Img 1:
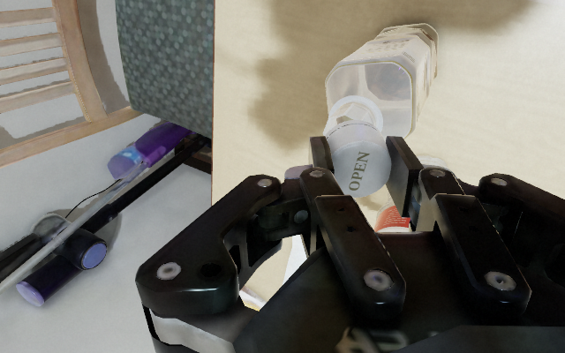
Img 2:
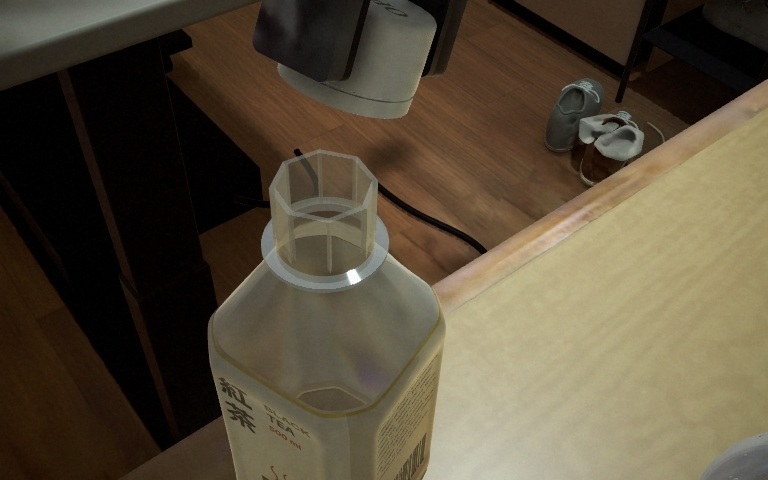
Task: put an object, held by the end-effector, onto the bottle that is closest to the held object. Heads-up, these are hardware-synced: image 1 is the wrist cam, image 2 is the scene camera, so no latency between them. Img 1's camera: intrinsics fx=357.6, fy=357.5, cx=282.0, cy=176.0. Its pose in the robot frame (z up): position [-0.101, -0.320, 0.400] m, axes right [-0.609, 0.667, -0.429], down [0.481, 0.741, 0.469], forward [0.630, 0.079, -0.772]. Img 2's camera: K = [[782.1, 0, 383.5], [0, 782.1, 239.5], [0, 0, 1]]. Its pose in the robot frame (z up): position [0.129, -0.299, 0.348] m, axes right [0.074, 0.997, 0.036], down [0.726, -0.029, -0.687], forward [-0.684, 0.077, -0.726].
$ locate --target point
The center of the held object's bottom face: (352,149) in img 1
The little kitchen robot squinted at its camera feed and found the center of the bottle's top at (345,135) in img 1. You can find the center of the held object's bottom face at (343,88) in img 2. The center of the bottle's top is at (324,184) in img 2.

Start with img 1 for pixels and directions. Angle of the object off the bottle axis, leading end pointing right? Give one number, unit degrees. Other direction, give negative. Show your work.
Leading end at (352,149)
20 mm back along its center line: (358,170)
If it were straight, that would be at (339,167)
The difference has a component of 18.2 px right
At about 2.22 px/mm, that's 18.2 / 2.22 = 8.2 mm
Its rear end leans asin(8.2 / 20) = 24° that way, so its leading end points left
Final answer: -24
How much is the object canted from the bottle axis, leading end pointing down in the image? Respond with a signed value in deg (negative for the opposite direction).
-1
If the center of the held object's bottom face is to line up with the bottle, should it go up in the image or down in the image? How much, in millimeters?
Down, 3.2 mm
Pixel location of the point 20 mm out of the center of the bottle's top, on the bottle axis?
(333,150)
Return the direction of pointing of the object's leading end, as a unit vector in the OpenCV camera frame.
[0.02, -0.53, 0.84]
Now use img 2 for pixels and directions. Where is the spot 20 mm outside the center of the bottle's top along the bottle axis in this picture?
(322,116)
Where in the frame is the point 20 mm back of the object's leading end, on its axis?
(372,3)
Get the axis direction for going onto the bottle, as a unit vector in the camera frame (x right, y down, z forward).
[-0.04, 0.69, 0.73]
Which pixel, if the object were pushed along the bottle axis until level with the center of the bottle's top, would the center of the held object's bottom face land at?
(343,159)
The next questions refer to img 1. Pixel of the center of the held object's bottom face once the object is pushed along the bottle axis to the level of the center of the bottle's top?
(362,133)
